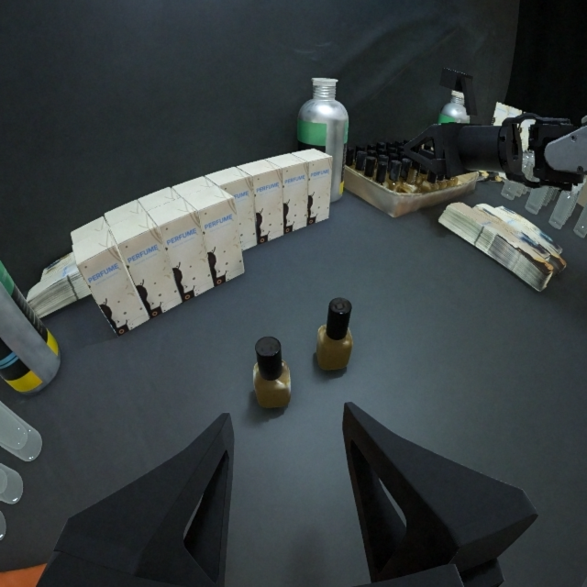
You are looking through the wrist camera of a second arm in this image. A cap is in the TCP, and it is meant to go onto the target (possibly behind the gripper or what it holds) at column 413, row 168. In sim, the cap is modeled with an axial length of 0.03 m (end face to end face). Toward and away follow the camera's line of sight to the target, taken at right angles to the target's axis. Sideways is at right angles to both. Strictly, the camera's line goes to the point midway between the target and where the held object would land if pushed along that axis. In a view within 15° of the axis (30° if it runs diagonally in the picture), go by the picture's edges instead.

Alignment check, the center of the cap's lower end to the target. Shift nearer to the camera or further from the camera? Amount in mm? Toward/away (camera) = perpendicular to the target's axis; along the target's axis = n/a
Unclear from this view: probably between 15.0 mm nearer and 6.0 mm further. I'd look again from closer, or from another side.
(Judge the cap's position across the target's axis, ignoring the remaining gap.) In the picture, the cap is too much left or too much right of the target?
Too much left
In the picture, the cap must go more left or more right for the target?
More right
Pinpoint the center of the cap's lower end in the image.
(412, 159)
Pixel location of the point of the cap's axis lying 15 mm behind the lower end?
(414, 149)
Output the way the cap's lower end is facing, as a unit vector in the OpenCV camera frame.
[0.00, 0.69, 0.72]
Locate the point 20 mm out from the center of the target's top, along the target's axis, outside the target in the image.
(415, 156)
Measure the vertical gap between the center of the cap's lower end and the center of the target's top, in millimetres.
13.7 mm
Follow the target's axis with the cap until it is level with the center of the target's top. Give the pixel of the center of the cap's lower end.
(410, 167)
